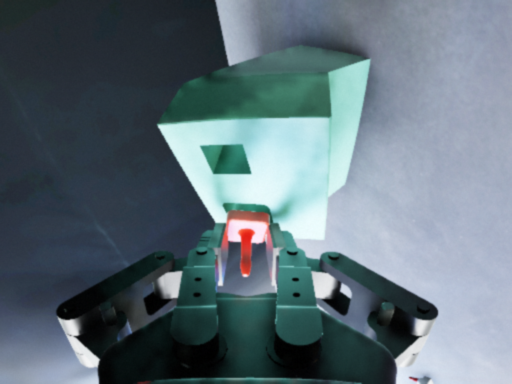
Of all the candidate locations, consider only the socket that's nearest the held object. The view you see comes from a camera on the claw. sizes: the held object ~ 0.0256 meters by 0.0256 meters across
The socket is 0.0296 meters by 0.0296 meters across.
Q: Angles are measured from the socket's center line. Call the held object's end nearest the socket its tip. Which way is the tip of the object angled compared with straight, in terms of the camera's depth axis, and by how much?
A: Away from the camera, 8°
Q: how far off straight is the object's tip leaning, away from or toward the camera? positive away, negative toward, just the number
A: +8°
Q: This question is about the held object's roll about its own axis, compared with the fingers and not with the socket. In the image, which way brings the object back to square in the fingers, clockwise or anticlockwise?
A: anticlockwise
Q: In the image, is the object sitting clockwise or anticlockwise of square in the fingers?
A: clockwise
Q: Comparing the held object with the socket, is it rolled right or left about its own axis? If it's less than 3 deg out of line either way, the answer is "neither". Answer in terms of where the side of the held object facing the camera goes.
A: right
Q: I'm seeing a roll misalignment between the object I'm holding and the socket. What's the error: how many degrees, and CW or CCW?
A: 19° CW
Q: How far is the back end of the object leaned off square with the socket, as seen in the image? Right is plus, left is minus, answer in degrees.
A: 9°
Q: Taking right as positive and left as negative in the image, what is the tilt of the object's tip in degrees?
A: -9°
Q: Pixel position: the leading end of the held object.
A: [246, 222]
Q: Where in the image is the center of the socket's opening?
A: [249, 216]
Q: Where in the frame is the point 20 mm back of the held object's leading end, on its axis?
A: [246, 250]
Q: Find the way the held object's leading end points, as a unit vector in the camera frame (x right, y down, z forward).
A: [0.00, -0.75, 0.66]
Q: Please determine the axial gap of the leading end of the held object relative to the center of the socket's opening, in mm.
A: 4
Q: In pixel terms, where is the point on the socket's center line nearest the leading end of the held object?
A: [247, 222]
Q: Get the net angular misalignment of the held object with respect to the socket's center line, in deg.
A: 12
